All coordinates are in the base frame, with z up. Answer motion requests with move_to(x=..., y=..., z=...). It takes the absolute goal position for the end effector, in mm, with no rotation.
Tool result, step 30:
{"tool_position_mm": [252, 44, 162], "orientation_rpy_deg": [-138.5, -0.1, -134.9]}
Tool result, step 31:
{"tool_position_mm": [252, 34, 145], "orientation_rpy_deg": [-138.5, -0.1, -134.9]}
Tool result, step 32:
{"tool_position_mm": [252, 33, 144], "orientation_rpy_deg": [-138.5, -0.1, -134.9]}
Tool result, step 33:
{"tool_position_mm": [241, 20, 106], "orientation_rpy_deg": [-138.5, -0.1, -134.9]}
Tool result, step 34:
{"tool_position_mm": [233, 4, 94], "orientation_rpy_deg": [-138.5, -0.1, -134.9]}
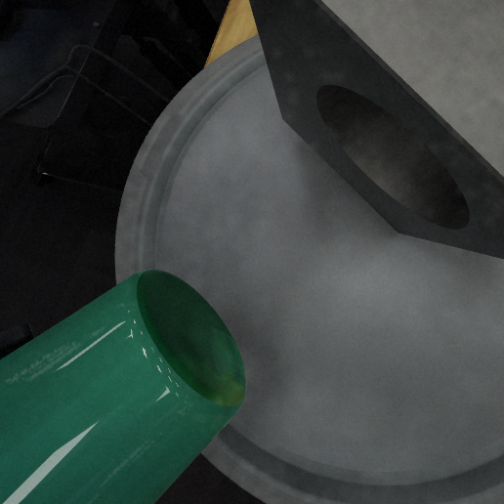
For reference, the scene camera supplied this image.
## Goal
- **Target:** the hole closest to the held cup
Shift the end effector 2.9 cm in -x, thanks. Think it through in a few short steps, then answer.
Now at [233, 4, 94]
Move by [-29, 0, 0]
x: 233 - 29 = 204
y: 4 + 0 = 4
z: 94 + 0 = 94
Answer: move_to(x=204, y=4, z=94)
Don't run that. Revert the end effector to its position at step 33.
move_to(x=241, y=20, z=106)
